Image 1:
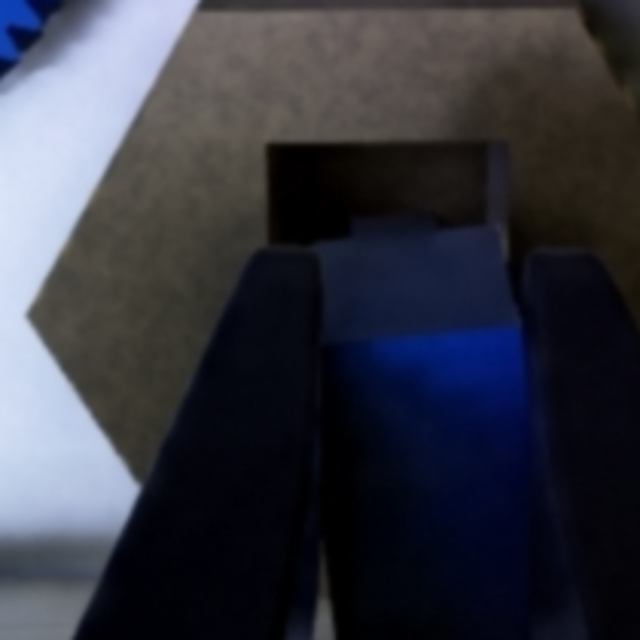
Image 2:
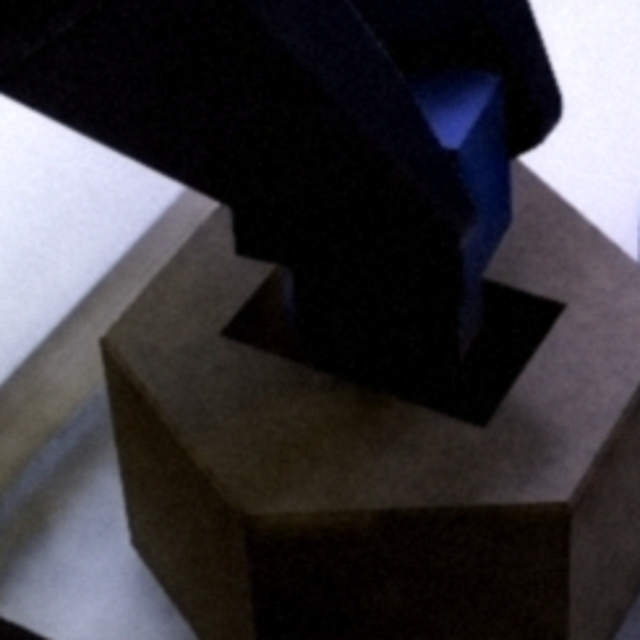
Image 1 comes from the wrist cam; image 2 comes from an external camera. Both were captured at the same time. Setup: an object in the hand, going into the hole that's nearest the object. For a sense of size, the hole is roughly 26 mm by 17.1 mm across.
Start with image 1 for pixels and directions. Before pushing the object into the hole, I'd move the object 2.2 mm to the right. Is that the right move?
No. That move goes the wrong way. Twist the object 6° clockwise, as seen from its back end. Move the object 2.2 mm to the left. Then guide it straight in.
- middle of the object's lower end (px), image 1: (418, 320)
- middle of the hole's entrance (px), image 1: (388, 316)
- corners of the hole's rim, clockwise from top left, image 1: (265, 142), (508, 140), (504, 482), (273, 483)
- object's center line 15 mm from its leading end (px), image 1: (423, 418)
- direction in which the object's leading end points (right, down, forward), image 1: [0.04, -0.23, 0.97]
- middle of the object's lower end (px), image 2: (380, 329)
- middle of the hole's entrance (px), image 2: (392, 319)
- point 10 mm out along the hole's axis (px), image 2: (388, 234)
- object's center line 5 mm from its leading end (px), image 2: (377, 285)
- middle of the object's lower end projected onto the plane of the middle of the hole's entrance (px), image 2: (380, 334)
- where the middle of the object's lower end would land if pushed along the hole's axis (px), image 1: (418, 317)
